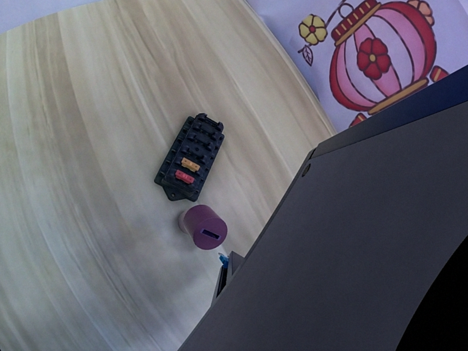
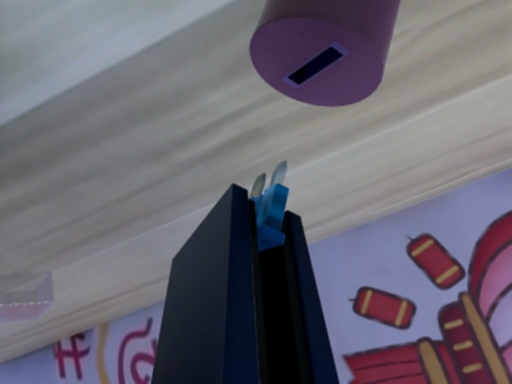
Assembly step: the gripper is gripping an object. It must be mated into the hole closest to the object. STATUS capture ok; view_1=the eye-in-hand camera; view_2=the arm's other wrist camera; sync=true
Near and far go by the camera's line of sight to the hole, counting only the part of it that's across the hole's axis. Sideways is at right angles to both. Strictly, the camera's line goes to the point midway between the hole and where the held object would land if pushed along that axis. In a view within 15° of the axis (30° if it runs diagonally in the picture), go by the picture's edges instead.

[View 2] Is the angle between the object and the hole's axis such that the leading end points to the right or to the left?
left
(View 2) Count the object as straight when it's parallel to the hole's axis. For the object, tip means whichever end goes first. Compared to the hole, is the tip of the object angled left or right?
Left.
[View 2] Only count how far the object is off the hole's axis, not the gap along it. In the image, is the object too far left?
Yes
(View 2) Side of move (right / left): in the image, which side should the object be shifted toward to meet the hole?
Right
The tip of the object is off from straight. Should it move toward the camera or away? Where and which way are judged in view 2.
toward
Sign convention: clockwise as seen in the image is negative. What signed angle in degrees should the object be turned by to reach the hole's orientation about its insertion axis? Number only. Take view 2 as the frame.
-2.7
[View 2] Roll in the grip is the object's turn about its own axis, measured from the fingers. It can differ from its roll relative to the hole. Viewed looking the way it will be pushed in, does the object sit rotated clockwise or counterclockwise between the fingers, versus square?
counterclockwise
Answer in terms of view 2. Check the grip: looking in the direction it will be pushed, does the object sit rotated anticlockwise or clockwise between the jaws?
It sits rotated anticlockwise between the jaws.
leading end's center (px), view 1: (224, 254)
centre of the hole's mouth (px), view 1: (210, 234)
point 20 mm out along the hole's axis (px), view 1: (220, 245)
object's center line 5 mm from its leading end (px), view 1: (227, 258)
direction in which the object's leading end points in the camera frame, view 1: [-0.43, -0.24, 0.87]
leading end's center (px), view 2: (271, 169)
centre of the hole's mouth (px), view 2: (313, 67)
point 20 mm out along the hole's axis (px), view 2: (293, 135)
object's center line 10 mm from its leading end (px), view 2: (260, 209)
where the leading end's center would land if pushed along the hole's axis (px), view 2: (304, 63)
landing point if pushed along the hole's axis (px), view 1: (210, 236)
